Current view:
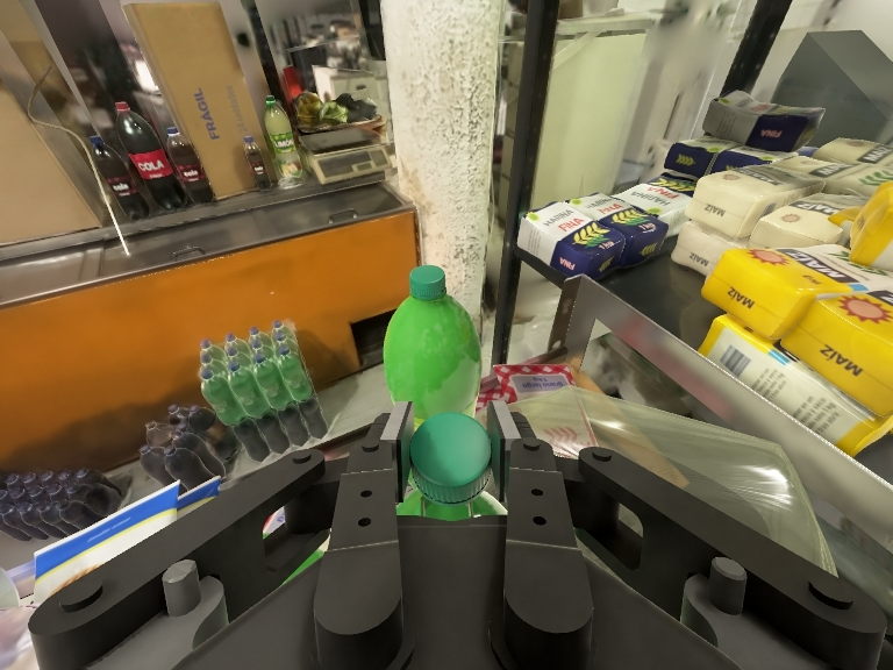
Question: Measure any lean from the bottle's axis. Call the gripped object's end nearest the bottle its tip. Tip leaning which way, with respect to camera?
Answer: Away from the camera.
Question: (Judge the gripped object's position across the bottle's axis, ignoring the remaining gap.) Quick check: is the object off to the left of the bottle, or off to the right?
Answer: It's off to the right.
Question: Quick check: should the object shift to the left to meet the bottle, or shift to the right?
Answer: It should shift to the left.
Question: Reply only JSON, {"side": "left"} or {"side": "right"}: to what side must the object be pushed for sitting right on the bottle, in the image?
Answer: {"side": "left"}
